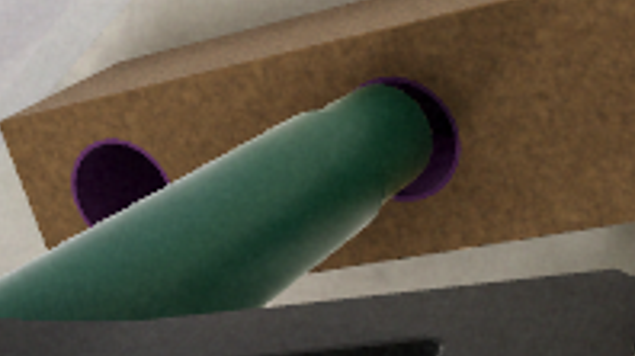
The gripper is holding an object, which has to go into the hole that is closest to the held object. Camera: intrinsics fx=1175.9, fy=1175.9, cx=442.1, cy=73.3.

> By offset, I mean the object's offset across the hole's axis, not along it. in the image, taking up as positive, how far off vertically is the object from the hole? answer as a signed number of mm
+1.9 mm
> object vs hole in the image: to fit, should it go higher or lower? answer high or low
low
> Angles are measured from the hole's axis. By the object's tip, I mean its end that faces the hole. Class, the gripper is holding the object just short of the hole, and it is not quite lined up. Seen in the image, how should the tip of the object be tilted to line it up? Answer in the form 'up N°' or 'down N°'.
up 1.7°
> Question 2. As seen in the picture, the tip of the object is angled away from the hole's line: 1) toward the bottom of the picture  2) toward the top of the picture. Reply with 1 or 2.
1
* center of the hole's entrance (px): [397, 139]
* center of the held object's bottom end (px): [384, 135]
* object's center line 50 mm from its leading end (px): [218, 244]
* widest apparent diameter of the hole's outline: 122 px
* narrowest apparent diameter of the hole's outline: 106 px
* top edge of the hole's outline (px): [396, 81]
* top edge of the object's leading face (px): [384, 84]
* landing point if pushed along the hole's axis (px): [390, 129]
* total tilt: 5.6°
